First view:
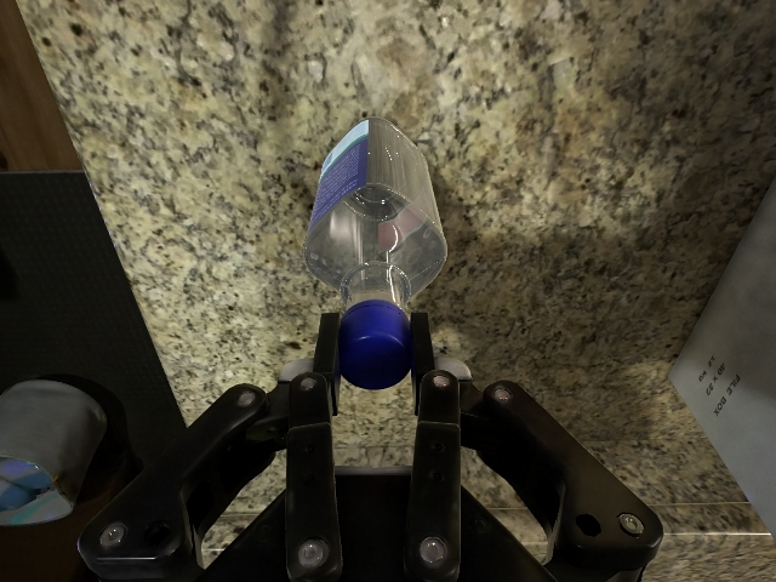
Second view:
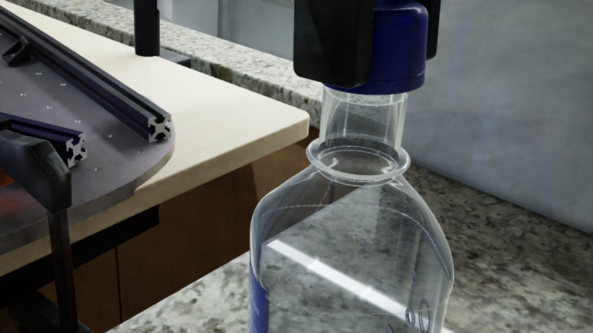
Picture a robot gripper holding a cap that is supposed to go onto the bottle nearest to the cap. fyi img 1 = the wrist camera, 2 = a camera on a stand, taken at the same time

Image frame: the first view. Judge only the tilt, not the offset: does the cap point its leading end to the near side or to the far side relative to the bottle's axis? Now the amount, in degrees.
5° to the far side
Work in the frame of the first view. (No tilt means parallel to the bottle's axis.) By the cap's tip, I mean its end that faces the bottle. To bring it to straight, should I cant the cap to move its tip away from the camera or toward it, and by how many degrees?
Tip toward the camera, 5°
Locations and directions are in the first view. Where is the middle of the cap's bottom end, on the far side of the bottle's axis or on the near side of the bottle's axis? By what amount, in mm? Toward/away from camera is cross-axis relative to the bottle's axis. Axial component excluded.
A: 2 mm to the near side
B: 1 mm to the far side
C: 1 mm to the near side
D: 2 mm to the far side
D
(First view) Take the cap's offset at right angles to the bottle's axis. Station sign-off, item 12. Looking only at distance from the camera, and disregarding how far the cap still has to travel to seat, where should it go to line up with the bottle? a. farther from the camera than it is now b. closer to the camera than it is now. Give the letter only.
b
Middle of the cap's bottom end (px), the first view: (374, 330)
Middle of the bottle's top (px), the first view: (375, 320)
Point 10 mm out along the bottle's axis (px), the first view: (375, 335)
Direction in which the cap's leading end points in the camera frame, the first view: [-0.02, -0.52, 0.85]
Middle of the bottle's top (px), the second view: (365, 91)
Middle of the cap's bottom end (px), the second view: (371, 80)
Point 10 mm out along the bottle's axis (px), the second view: (369, 59)
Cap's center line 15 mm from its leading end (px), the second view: (373, 28)
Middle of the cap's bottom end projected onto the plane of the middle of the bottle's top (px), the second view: (369, 93)
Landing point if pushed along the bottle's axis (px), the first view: (374, 323)
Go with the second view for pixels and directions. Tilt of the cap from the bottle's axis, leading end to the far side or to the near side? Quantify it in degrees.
2° to the near side
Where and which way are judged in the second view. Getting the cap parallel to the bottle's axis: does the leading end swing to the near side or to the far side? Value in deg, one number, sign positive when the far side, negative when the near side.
2
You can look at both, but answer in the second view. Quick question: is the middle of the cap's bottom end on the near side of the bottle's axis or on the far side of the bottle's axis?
Near side
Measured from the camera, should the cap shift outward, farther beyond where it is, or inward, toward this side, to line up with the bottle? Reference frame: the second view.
Outward
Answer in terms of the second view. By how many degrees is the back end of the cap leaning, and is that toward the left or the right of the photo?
4°, toward the left.
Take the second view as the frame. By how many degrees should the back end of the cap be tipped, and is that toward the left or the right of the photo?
4°, toward the right.
